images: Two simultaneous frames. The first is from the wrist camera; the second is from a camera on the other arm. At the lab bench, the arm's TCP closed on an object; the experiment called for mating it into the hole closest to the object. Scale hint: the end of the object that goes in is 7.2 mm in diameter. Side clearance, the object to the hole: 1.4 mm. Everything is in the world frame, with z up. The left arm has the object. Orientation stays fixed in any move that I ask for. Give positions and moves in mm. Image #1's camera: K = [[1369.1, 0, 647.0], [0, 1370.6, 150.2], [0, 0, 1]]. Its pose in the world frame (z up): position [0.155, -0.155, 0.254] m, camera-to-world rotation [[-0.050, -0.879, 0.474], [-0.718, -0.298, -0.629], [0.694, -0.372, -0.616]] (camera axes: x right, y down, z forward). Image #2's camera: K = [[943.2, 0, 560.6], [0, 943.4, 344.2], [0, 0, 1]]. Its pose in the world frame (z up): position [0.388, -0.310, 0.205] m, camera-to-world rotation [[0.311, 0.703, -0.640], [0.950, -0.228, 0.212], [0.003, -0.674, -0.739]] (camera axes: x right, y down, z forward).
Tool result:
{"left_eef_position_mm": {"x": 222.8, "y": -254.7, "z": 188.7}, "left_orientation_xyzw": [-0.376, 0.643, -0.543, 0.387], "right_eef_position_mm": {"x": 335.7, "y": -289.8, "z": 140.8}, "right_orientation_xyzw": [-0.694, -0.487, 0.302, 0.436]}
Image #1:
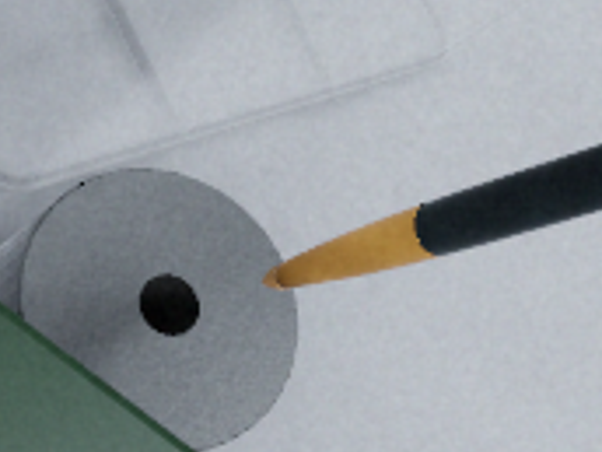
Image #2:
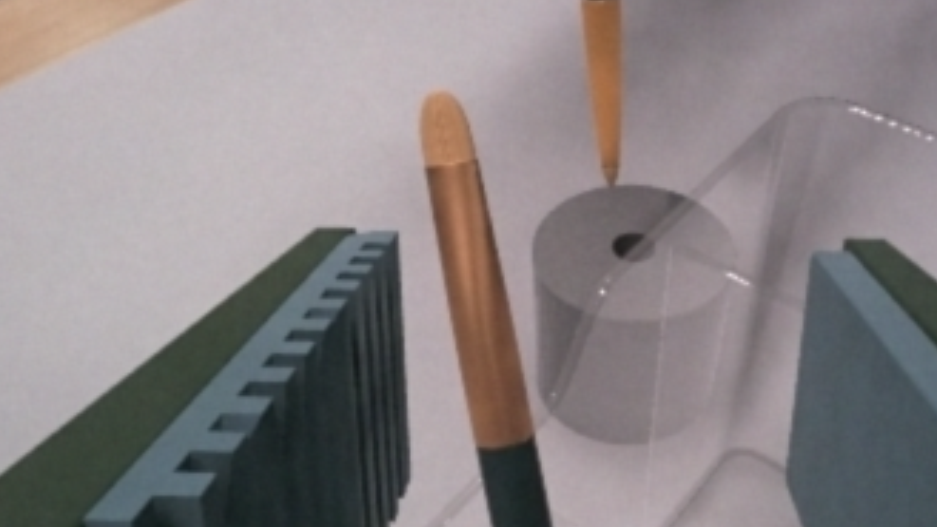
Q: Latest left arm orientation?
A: [-0.376, 0.643, -0.543, 0.387]
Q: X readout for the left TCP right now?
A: 222.8 mm
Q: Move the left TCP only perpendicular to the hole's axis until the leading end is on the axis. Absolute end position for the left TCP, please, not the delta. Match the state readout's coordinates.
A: {"x": 223.4, "y": -248.7, "z": 188.7}
